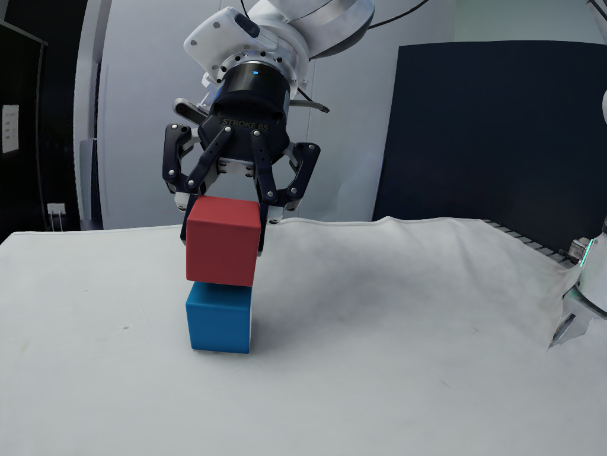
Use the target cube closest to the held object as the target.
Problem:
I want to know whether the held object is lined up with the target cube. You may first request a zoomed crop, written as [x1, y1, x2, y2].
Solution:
[140, 190, 300, 350]
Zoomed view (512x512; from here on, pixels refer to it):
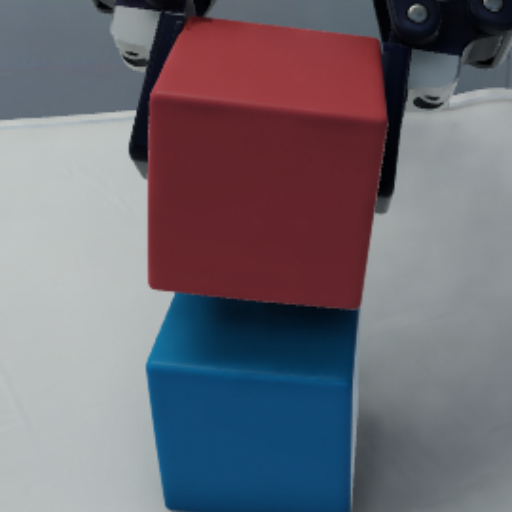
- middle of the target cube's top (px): (261, 315)
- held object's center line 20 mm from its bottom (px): (265, 175)
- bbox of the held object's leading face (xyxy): [146, 186, 360, 313]
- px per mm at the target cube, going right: 3.9
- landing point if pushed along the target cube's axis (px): (261, 303)

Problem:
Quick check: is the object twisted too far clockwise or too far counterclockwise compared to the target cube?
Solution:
counterclockwise

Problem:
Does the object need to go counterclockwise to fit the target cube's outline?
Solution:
No

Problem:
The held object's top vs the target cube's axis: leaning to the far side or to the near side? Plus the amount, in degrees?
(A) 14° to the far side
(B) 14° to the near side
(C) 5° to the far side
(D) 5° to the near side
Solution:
D

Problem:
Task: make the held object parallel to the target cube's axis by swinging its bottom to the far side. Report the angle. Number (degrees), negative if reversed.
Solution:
-5

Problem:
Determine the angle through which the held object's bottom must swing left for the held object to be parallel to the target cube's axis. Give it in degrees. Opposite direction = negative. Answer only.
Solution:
-4

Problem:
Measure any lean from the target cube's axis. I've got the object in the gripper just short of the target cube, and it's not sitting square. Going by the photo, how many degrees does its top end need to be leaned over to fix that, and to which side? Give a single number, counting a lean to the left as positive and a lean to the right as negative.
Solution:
4°

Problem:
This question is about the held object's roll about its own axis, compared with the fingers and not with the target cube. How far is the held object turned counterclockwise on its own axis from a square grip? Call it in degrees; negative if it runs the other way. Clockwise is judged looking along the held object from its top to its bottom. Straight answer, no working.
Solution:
5

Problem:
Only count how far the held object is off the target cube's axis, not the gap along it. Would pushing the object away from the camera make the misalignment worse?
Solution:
Yes
